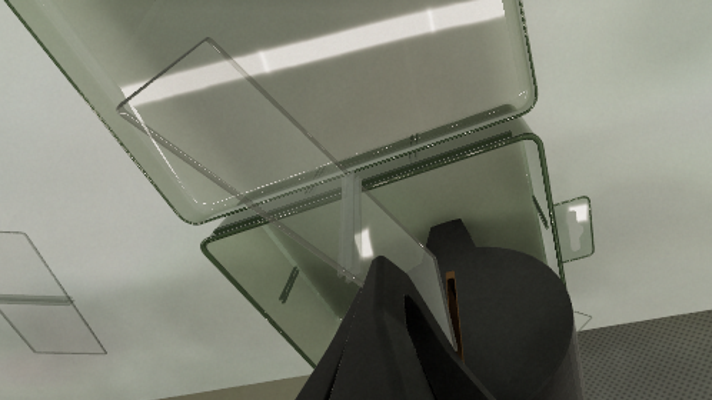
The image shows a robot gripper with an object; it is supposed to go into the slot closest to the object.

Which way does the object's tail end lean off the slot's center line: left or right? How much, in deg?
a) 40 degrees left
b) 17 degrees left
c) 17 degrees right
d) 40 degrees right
b
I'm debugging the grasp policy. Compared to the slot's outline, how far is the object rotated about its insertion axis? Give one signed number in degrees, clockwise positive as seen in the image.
-4°
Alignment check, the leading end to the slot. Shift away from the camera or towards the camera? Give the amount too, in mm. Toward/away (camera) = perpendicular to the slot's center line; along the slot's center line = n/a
towards, 0.1 mm
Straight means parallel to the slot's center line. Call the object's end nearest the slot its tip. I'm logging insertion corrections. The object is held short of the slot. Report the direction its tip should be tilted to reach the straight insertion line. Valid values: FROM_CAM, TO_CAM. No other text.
TO_CAM
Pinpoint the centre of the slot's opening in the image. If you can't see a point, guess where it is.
(454, 318)
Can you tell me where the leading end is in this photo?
(444, 299)
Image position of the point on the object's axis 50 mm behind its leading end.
(359, 226)
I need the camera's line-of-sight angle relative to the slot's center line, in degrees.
44 degrees
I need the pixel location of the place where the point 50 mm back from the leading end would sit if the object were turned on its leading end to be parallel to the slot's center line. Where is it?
(396, 196)
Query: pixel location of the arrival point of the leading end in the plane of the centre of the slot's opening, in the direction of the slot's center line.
(453, 318)
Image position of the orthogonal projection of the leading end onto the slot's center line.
(445, 299)
